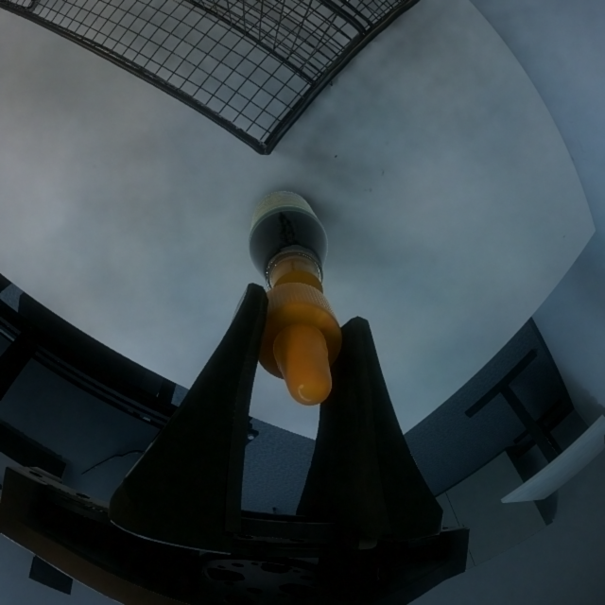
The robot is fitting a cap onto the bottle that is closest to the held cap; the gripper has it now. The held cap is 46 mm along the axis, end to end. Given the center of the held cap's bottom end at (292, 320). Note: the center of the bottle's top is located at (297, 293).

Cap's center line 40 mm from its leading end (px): (309, 382)
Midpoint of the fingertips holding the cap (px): (303, 315)
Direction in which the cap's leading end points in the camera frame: [-0.14, -0.36, 0.92]
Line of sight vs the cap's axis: 26°
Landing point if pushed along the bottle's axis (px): (286, 283)
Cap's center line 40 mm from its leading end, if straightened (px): (304, 398)
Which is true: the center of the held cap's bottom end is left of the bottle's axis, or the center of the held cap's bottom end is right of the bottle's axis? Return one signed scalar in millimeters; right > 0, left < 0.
-4.4
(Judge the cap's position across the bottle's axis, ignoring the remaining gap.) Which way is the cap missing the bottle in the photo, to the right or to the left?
It's missing it to the left.
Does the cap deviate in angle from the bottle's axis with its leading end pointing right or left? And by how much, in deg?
Left, 3°
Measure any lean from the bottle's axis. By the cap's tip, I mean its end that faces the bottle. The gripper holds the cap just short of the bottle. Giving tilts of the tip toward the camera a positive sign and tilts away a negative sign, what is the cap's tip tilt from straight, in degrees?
-8°
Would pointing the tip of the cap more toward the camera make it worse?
No
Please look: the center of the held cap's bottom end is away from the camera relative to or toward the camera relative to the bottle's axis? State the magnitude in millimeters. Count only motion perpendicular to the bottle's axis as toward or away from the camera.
Toward, 6.9 mm
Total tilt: 9°
